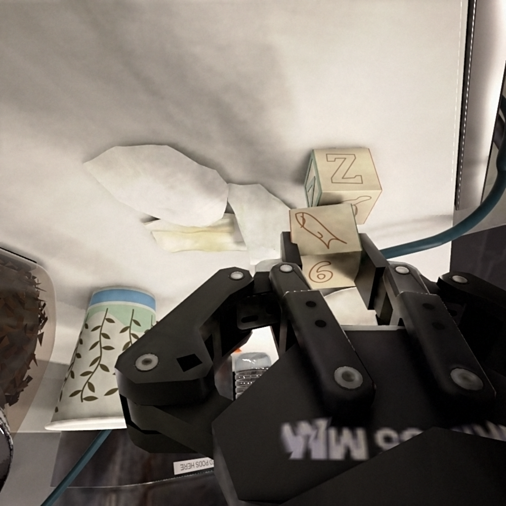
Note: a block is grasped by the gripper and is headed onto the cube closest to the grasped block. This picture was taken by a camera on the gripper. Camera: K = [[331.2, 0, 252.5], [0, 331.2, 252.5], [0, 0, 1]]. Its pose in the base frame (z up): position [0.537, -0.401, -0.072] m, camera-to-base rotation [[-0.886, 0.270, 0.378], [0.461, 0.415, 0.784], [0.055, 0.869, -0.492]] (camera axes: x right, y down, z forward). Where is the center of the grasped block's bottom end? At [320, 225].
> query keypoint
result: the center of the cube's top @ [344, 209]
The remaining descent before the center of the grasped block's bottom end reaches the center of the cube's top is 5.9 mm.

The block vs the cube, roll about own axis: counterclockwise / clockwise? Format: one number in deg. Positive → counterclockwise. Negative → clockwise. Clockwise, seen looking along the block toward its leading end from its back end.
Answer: 11

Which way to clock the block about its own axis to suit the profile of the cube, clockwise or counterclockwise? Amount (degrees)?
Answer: 11° clockwise

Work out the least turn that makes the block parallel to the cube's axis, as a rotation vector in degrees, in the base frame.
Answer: [-9, 0, 0]

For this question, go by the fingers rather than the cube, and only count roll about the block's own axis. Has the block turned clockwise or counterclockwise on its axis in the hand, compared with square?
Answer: counterclockwise

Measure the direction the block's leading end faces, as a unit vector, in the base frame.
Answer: [0.00, 0.15, -0.99]

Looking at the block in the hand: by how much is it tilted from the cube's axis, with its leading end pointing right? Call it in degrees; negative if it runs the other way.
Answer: 1

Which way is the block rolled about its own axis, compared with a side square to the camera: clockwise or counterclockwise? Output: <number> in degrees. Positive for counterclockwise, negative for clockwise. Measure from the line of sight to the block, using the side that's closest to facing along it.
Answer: -5

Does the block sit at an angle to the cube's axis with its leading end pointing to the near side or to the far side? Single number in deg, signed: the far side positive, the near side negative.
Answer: 9

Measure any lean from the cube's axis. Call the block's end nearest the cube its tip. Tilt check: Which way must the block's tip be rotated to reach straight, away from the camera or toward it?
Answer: The tip must be rotated 9° toward the camera.

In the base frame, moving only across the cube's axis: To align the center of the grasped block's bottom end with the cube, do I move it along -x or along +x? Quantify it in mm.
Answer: 13.6 mm -x

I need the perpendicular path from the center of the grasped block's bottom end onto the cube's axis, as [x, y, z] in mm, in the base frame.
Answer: [-13.6, 1.4, 0.0]
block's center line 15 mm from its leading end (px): [323, 248]
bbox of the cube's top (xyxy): [310, 190, 383, 226]
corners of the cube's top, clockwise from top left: [320, 192], [383, 190], [363, 225], [310, 226]
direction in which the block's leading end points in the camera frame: [0.02, -0.80, 0.61]
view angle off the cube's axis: 56°
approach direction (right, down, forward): [-0.05, -0.87, 0.49]
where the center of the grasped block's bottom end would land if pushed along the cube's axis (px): [318, 216]
